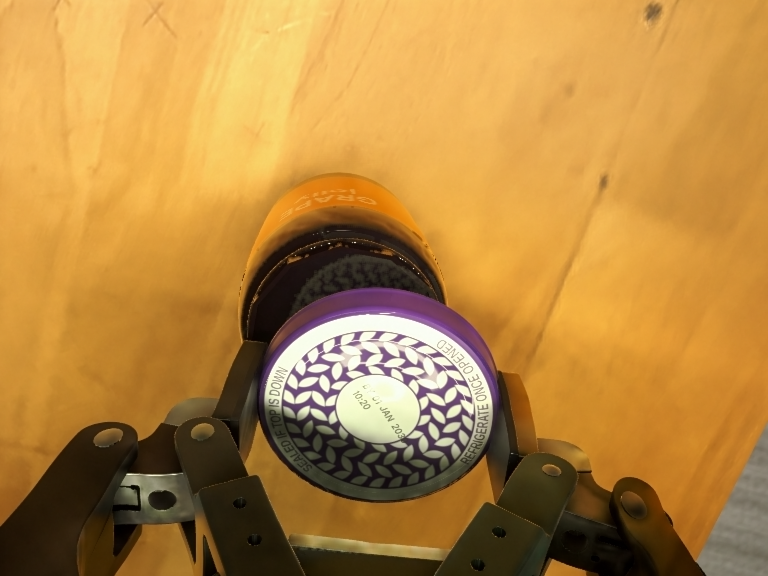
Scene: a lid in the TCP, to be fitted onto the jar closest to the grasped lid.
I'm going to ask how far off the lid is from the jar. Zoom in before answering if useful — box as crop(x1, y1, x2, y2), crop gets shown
crop(130, 106, 600, 576)
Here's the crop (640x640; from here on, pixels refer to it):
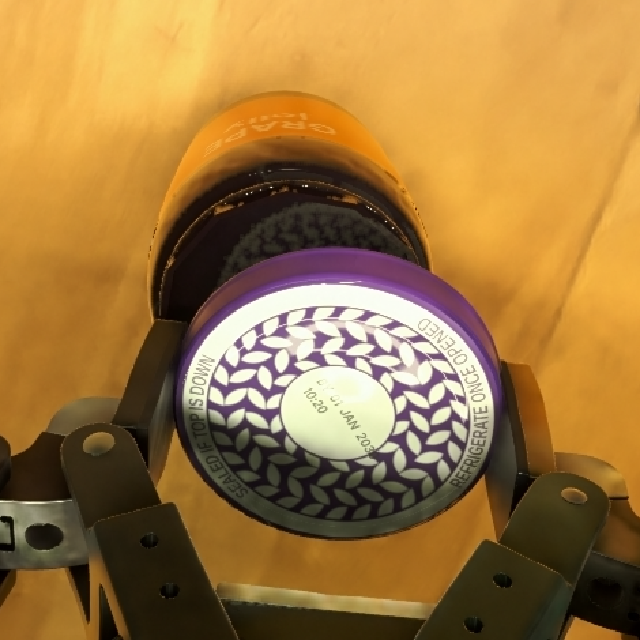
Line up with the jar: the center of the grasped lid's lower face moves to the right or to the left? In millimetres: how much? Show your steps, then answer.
Leading end at (339, 389), jar at (295, 324)
Gap along the axis ≈ 15.9 mm
Pushed straight on, it lands at (333, 358)
Its miss has a component of 33.3 px to the right
Scale that way ≈ 4.52 px/mm
Offset = 33.3 / 4.52 = 7.4 mm
=> 7.4 mm left
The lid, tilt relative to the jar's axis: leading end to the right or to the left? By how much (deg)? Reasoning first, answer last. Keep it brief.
Leading end at (339, 389)
10 mm back along its center line: (337, 419)
If it were straight, that would be at (343, 410)
The difference has a component of 7.3 px to the left
At about 5.08 px/mm, that's 7.3 / 5.08 = 1.4 mm
Its back end leans asin(1.4 / 10) = 8° that way, so its leading end points to the right
=> 8 degrees right
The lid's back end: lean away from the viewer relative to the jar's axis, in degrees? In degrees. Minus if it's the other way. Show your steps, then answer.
If it were straight, the lid would be seen about 26° from end-on
It's seen about 36° from end-on
Its back end leans 36 - 26 = 10° away from the viewer, so its leading end points toward the viewer
=> +10
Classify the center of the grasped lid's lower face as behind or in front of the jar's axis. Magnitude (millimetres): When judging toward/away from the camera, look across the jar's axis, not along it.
9.3 mm behind
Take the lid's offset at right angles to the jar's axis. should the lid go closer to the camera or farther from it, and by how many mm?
closer to the camera, 9.3 mm
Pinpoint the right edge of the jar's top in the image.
(429, 305)
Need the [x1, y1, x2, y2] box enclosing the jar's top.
[158, 193, 429, 445]
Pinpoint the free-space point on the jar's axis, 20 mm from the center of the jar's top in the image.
(298, 361)
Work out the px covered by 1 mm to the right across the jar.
4.6
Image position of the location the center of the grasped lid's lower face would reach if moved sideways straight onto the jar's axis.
(298, 353)
